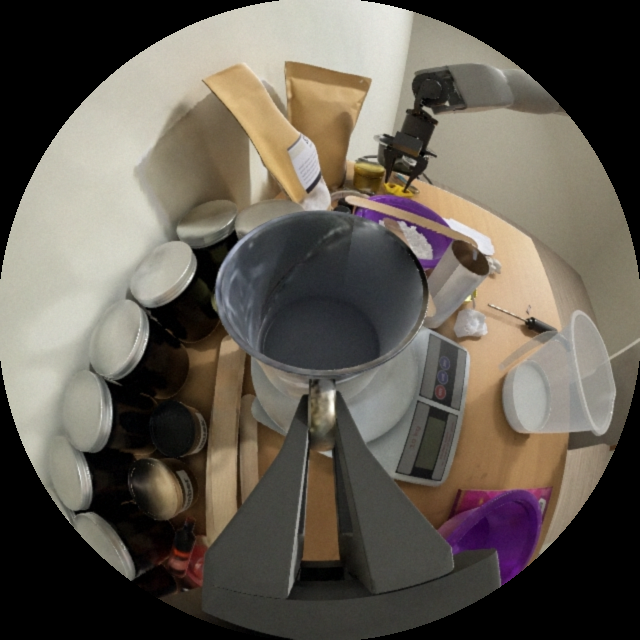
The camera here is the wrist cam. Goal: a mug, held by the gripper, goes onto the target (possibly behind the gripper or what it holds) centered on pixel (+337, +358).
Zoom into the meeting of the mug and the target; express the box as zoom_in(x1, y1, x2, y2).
zoom_in(120, 180, 440, 500)
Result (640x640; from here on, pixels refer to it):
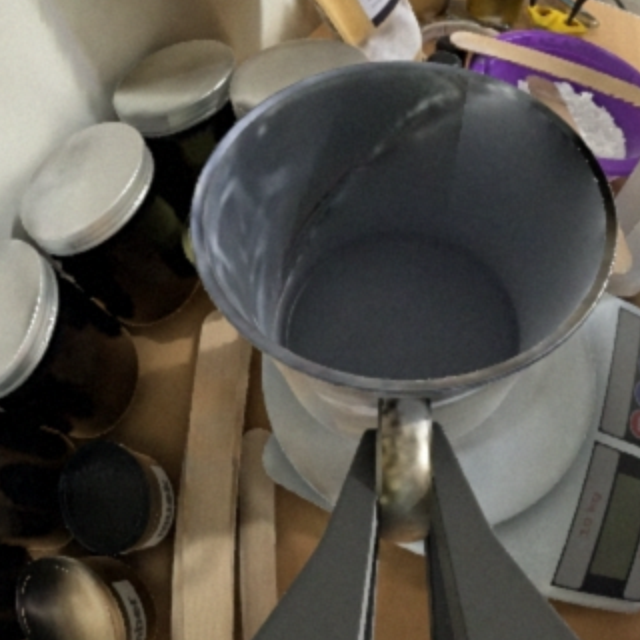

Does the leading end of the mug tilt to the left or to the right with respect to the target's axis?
Right

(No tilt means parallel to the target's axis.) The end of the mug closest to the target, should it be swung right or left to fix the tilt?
It should be swung left.

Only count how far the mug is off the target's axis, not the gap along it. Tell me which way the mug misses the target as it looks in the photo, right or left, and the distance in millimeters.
Left, 16.6 millimeters

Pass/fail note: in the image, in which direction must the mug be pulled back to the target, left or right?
Right

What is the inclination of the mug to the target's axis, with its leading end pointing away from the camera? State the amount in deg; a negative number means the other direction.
-2
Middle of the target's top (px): (435, 357)
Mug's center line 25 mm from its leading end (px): (401, 303)
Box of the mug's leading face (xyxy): [288, 241, 511, 446]

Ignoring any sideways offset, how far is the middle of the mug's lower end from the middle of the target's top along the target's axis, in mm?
Can't tell exactly from this far: roughly 21 to 42 mm. A closer look would help.
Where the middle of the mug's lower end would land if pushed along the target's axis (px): (397, 356)
